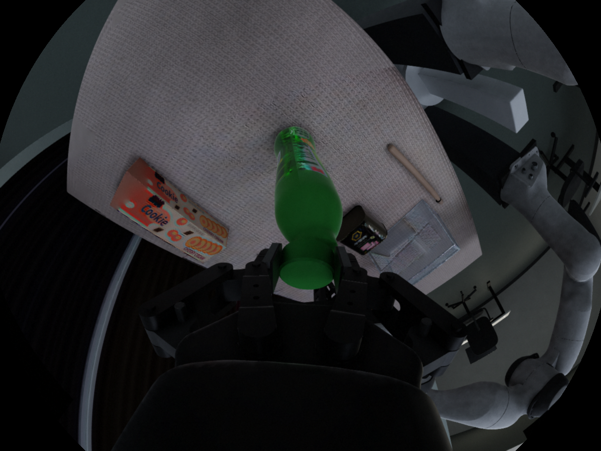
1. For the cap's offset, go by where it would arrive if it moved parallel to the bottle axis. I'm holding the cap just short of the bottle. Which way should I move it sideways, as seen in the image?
Right.
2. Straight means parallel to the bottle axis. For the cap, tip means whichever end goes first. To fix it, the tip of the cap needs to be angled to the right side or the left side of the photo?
It needs to be angled to the left side.
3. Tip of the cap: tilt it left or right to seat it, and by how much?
Left by 10°
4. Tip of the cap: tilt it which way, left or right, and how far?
10° to the left
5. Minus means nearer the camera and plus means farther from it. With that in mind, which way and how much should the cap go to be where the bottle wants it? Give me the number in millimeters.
+5 mm
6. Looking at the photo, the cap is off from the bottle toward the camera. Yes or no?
Yes
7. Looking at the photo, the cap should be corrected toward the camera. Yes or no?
No
